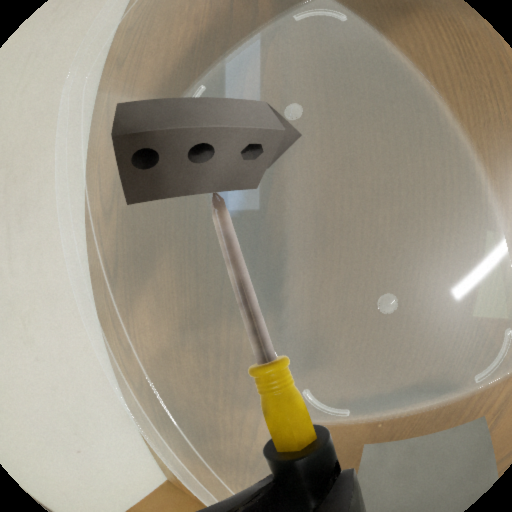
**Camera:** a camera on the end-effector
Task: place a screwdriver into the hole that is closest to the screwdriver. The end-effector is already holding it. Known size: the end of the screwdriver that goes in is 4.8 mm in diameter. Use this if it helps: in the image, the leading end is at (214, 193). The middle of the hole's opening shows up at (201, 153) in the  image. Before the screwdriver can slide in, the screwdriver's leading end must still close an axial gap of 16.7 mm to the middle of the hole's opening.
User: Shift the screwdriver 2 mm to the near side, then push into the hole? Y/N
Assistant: Yes. It's already straight, so go ahead.
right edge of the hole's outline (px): (214, 149)
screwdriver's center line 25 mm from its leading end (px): (238, 272)
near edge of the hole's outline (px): (198, 143)
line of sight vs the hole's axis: 43°
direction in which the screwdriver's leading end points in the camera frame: [-0.31, -0.90, 0.31]
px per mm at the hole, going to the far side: 2.1
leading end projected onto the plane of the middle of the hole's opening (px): (203, 156)
